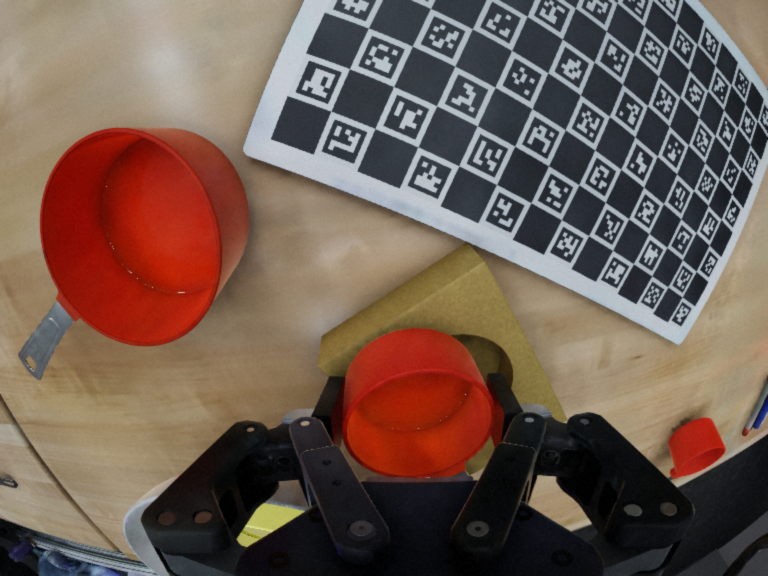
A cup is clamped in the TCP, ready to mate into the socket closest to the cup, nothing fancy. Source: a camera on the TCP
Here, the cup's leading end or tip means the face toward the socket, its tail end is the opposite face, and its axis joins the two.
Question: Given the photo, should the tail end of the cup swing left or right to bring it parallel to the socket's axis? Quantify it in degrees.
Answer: 0°
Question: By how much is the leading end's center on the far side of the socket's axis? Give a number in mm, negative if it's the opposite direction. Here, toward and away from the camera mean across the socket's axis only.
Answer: -14
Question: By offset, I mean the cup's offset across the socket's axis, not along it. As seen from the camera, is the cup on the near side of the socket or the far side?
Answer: near
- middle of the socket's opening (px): (452, 390)
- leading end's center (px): (410, 382)
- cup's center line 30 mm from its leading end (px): (419, 426)
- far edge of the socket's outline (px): (462, 432)
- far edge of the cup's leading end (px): (424, 425)
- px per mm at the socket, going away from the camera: 1.5
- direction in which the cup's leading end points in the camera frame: [-0.07, -0.40, 0.91]
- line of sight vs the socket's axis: 41°
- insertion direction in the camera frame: [-0.07, -0.40, 0.91]
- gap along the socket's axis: 2 mm
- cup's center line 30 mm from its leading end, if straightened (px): (420, 426)
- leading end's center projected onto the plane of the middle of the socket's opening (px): (410, 379)
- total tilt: 0°
